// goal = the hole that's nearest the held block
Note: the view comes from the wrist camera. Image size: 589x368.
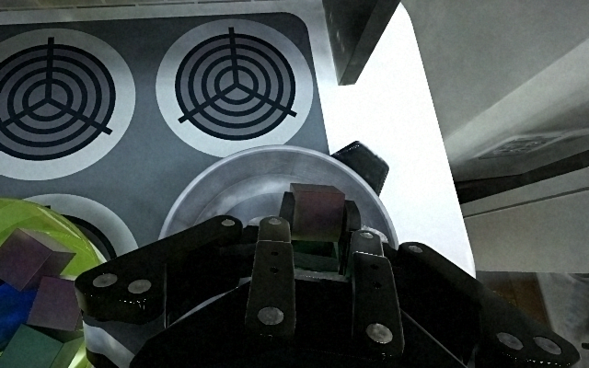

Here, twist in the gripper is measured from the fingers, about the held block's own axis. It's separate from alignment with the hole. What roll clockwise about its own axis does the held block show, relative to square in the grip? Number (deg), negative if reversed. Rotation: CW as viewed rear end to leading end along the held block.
-10
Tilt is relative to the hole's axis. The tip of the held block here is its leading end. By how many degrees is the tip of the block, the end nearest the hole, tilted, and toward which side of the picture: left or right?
3° to the right
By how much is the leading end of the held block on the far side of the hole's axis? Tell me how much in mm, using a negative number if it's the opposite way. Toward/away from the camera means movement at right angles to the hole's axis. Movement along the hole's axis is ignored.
-2.1
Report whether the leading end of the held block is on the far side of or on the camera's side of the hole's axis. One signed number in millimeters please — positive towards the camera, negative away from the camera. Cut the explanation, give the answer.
2.1
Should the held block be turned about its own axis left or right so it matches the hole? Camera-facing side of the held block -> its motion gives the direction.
Left
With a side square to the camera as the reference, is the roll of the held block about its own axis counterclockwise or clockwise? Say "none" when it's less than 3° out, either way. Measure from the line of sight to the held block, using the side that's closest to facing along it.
Counterclockwise
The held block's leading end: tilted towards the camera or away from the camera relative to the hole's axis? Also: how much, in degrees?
0°
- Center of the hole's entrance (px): x=311, y=246
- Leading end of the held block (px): x=311, y=233
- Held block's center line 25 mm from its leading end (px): x=316, y=188
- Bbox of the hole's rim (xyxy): [287, 235, 336, 258]
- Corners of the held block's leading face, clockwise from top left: x=286, y=225, x=329, y=228, x=340, y=242, x=291, y=240
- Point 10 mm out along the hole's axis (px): x=314, y=228
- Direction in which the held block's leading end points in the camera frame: [-0.09, 0.98, 0.15]
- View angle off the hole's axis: 72°
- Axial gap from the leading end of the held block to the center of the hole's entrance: 7.7 mm
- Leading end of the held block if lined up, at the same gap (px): x=313, y=233
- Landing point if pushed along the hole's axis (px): x=309, y=247
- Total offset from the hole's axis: 2.4 mm
